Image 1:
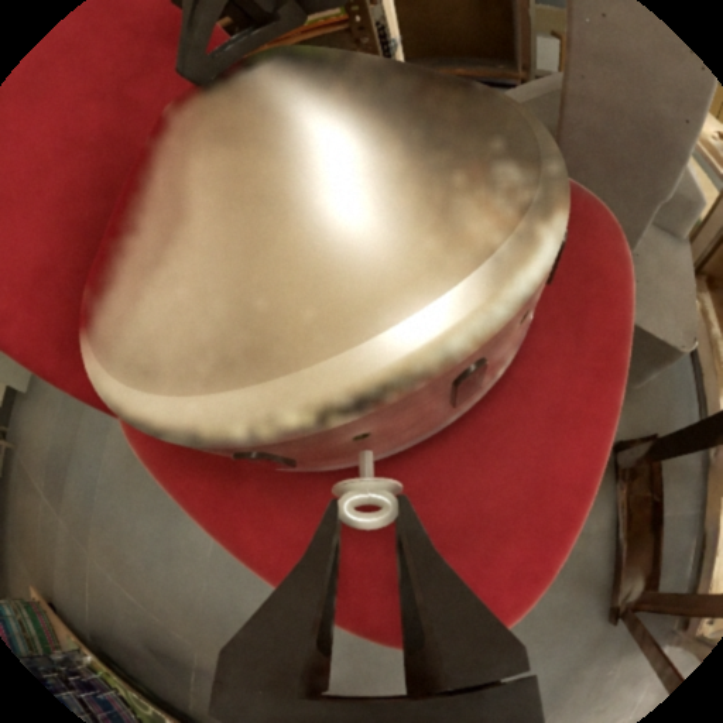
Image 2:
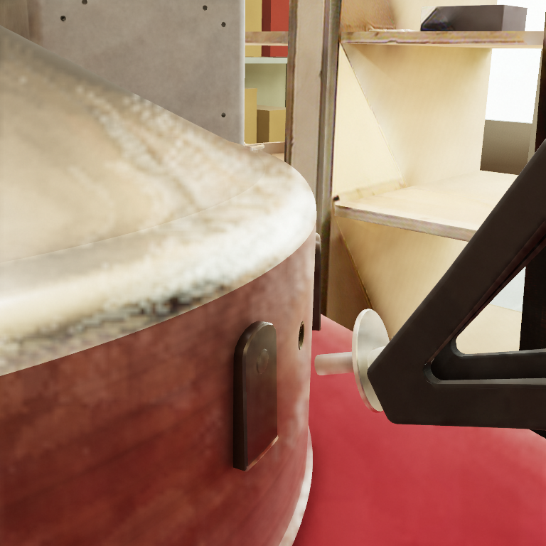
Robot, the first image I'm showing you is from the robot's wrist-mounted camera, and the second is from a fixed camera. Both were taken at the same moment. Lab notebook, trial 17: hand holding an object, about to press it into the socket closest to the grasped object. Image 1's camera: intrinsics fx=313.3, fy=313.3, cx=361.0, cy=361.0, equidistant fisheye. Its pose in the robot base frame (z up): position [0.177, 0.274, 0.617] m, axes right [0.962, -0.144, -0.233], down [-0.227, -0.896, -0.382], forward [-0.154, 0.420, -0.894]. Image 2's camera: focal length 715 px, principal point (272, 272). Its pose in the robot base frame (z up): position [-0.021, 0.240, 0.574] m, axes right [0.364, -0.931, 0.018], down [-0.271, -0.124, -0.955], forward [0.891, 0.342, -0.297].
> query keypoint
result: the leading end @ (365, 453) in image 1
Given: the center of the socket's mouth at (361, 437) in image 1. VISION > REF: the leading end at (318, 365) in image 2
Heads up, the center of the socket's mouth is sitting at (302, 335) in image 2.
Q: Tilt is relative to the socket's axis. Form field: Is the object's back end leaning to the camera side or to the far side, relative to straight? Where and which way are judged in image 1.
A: The back end leans 14.7° to the camera side.

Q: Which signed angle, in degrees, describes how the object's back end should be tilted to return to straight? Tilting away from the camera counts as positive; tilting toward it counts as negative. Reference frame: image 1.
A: +14.7°

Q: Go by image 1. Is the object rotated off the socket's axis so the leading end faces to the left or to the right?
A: right

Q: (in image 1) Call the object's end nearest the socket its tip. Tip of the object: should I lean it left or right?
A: Left.

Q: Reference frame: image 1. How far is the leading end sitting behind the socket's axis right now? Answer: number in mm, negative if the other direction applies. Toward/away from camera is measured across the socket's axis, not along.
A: +7.7

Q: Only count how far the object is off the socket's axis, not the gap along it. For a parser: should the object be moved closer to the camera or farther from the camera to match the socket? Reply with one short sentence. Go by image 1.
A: It should be moved closer to the camera.
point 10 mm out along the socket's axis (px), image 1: (369, 461)
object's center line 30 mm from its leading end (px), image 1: (368, 525)
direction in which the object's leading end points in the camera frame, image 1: [-0.03, -0.76, 0.65]
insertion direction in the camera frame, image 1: [-0.30, -0.85, 0.44]
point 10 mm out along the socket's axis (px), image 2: (338, 339)
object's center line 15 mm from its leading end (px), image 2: (370, 360)
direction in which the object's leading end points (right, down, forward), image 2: [-0.88, 0.14, 0.45]
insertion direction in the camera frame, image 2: [-0.98, -0.08, 0.20]
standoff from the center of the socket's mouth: 5.1 mm
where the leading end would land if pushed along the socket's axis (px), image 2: (300, 363)
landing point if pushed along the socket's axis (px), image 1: (362, 441)
